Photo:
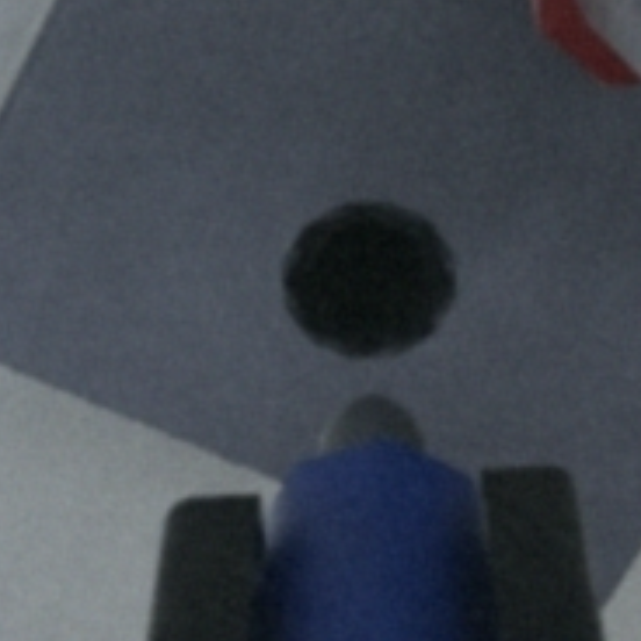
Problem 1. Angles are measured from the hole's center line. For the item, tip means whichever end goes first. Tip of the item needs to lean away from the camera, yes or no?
No

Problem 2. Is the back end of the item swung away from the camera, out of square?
No

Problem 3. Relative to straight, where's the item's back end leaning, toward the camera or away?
It's leaning toward the camera.
